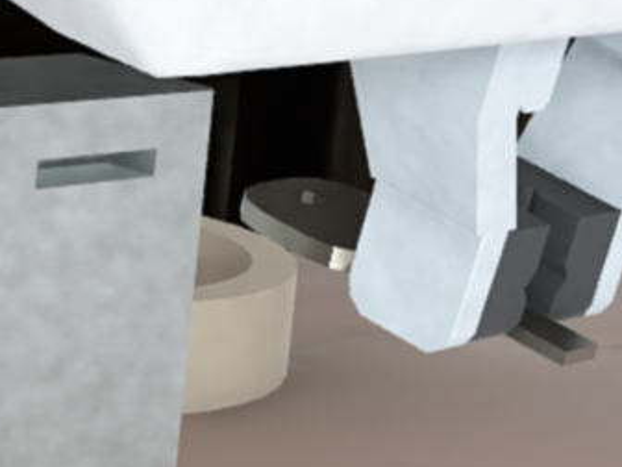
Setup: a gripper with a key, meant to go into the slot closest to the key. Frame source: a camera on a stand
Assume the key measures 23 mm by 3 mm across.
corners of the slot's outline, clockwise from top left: (37, 160), (156, 148), (154, 176), (35, 189)
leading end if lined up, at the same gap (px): (271, 220)

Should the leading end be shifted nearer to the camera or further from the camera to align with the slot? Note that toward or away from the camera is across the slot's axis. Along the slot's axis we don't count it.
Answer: further

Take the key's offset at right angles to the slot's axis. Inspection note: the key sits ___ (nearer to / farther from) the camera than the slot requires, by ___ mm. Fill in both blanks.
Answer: Nearer to, 1.4 mm
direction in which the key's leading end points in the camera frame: [-0.71, -0.37, 0.60]
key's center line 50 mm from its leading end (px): (556, 342)
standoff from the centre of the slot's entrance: 34.9 mm
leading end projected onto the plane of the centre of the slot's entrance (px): (98, 140)
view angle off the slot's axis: 46.1 degrees
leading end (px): (273, 190)

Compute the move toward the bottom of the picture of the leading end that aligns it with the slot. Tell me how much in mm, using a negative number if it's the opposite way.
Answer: 4.0

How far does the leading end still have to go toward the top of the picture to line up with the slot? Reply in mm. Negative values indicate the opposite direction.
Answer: -4.0

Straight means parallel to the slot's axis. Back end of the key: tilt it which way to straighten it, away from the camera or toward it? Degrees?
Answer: Toward the camera, 4.7°

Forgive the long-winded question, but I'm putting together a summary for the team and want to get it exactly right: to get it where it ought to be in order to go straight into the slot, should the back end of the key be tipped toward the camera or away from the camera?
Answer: Toward

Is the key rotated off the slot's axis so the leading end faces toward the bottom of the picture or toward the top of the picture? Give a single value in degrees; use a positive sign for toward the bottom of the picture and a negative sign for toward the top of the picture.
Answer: -9.9

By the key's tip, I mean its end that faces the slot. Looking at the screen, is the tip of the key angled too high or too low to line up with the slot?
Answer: Too high

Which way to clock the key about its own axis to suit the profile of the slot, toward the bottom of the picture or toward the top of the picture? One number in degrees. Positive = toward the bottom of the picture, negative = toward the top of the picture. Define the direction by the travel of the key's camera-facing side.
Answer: -0.6
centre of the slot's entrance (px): (97, 168)
